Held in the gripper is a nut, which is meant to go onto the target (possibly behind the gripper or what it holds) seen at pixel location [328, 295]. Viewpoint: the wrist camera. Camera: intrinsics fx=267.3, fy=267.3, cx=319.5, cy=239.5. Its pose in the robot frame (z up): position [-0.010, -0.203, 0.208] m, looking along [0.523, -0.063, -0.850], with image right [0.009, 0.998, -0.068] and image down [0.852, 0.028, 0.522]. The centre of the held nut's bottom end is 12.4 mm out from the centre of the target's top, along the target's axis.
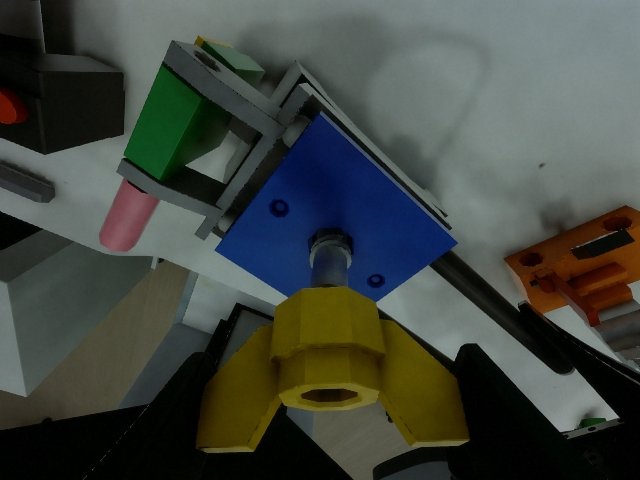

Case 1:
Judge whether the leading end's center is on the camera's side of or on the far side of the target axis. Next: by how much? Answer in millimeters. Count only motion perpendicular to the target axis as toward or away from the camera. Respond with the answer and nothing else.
camera's side, 3 mm
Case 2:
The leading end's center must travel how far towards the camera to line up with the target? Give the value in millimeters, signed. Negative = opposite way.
-3
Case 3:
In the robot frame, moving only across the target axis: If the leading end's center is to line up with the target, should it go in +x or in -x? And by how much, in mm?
+x, 3 mm
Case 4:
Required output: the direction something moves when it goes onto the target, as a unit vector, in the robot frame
[0.00, 0.00, -1.00]
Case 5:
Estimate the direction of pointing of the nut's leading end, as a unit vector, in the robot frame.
[-0.24, -0.08, -0.97]
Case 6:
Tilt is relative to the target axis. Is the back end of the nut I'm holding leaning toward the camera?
No.
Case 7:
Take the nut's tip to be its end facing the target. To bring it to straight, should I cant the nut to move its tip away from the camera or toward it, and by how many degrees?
Tip away from the camera, 14°
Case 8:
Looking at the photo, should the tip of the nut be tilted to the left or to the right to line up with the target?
To the right.
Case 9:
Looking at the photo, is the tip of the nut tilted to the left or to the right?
To the left.
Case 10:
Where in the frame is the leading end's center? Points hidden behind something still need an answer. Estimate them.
(326, 313)
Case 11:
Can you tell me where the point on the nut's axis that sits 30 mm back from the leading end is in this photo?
(329, 411)
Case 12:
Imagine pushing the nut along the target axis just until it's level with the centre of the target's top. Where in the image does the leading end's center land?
(327, 289)
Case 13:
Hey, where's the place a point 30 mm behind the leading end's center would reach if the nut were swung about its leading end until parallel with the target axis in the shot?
(320, 400)
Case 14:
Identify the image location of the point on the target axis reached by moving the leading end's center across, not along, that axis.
(326, 319)
